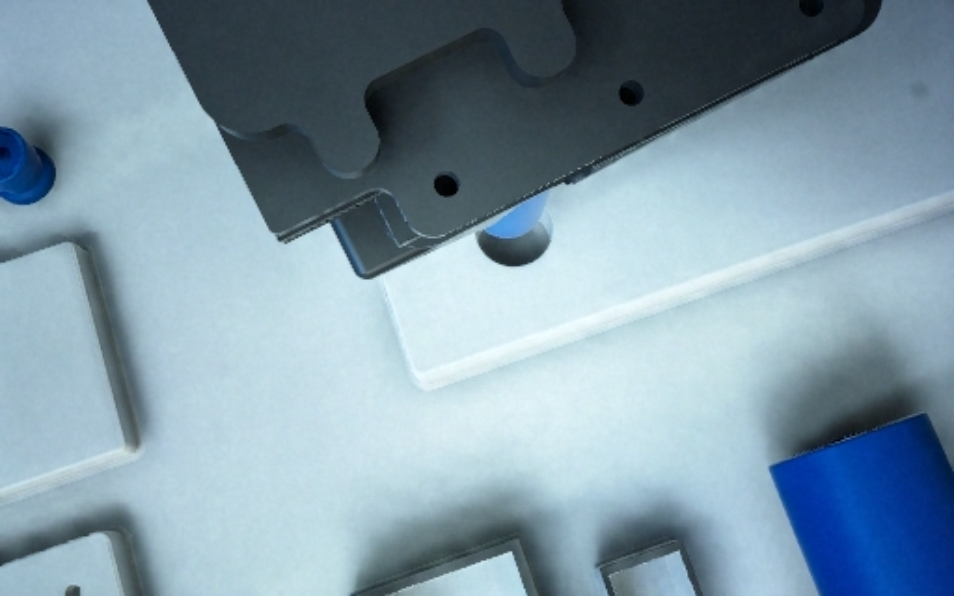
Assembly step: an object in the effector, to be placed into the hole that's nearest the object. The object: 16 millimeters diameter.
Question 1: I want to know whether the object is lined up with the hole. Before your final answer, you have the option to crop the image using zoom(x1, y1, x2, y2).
zoom(410, 80, 620, 290)
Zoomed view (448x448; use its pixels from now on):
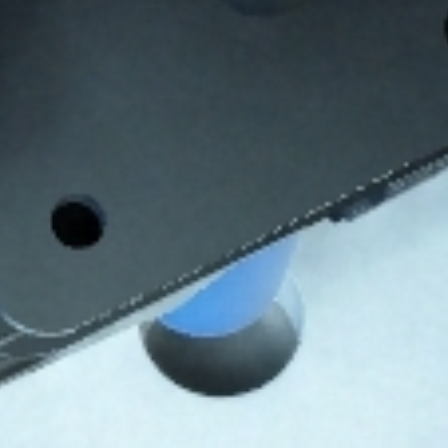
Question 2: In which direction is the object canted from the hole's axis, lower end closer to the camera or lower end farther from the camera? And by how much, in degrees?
5.2° farther
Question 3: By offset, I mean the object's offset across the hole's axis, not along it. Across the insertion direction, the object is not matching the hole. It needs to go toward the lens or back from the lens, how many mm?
Toward the lens, 3.7 mm.
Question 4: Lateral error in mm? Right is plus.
-1.4 mm
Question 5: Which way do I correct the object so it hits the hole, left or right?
right
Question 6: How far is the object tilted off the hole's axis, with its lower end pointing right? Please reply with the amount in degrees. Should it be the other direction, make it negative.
-2.9
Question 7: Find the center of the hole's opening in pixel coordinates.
[221, 316]
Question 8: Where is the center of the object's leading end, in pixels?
[206, 258]
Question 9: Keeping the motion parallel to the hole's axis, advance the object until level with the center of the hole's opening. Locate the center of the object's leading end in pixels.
[206, 282]
